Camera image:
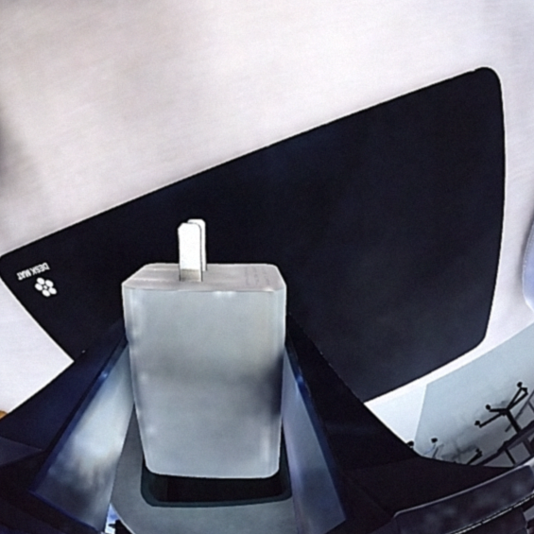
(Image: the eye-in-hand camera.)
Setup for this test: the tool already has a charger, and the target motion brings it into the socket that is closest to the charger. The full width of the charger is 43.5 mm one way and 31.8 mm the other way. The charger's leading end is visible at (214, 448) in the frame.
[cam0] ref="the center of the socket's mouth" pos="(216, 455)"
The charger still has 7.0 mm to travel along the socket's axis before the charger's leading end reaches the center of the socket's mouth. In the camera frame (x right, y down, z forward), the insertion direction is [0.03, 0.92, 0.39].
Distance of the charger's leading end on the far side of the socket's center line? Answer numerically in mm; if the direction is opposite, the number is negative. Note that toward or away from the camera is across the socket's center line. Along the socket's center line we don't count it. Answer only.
0
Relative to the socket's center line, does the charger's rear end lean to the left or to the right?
right
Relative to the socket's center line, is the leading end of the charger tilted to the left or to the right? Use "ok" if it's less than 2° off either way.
left
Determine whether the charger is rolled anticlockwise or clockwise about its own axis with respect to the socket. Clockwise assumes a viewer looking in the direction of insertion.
clockwise
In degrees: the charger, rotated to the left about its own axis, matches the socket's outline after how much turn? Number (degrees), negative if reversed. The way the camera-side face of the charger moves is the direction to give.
-4
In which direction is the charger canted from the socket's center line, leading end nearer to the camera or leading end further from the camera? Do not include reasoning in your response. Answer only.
nearer
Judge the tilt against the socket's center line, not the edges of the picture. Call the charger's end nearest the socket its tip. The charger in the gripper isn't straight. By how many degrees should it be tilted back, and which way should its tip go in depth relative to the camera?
24°, tip away from the camera
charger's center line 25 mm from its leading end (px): (211, 394)
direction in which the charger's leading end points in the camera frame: [0.01, 1.00, -0.03]
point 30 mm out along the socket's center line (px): (208, 422)
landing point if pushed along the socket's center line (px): (216, 455)
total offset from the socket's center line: 0 mm
